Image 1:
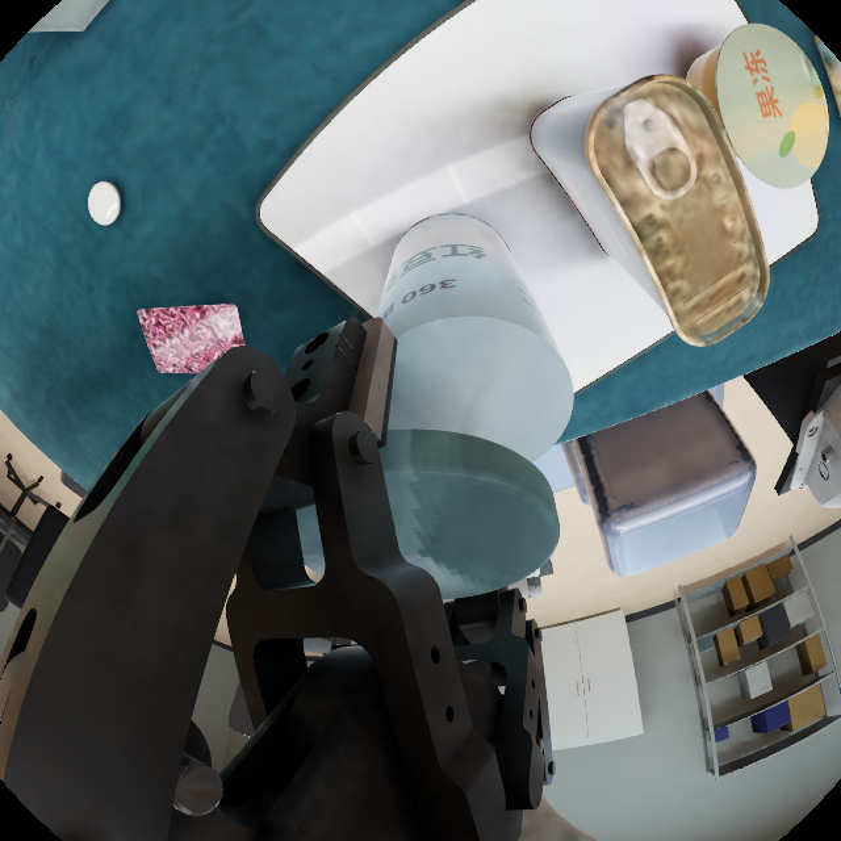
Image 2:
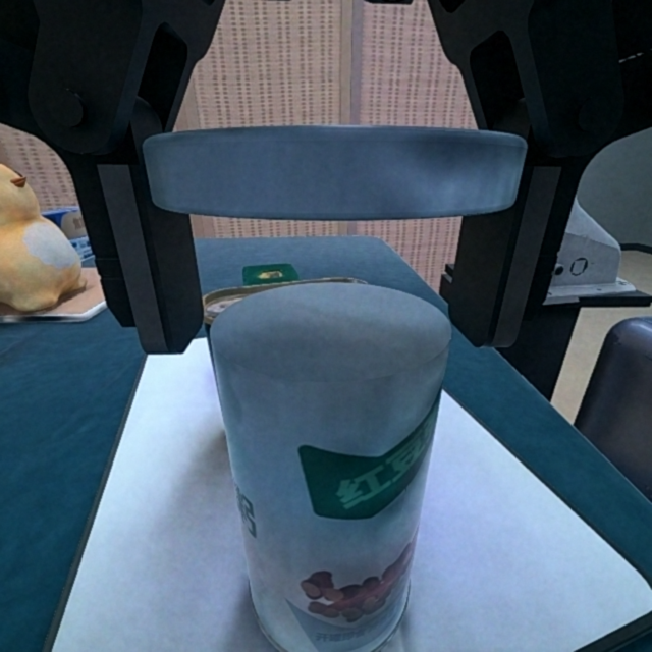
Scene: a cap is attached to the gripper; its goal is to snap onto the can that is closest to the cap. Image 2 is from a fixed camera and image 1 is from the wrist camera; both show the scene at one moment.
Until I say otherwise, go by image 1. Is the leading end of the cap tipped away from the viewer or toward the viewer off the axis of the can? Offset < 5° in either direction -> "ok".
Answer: ok
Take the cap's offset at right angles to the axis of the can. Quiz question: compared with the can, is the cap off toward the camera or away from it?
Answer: Away from it
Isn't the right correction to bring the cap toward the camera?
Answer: Yes
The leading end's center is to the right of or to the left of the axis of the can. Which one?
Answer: left
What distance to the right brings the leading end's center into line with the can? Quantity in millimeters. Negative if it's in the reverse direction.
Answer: 12.9
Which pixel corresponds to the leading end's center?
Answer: (420, 520)
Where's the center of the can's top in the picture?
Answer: (466, 415)
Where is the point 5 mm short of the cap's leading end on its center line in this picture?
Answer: (419, 538)
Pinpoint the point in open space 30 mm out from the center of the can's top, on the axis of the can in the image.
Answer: (472, 499)
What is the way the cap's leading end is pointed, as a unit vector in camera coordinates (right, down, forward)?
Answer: [0.03, -0.69, 0.72]
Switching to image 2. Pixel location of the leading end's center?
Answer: (332, 198)
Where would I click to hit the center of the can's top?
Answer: (330, 317)
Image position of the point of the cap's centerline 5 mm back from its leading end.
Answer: (332, 172)
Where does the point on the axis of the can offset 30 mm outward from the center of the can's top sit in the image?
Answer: (329, 204)
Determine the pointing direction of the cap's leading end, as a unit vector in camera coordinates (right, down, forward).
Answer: [0.00, 0.91, 0.42]
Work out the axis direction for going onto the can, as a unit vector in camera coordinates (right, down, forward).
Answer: [0.01, 0.91, 0.41]
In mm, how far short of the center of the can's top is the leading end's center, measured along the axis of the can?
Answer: 32.2 mm
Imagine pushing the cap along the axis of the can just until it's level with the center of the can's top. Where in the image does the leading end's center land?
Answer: (332, 339)
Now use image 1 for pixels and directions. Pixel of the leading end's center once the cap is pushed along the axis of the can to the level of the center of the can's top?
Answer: (423, 430)
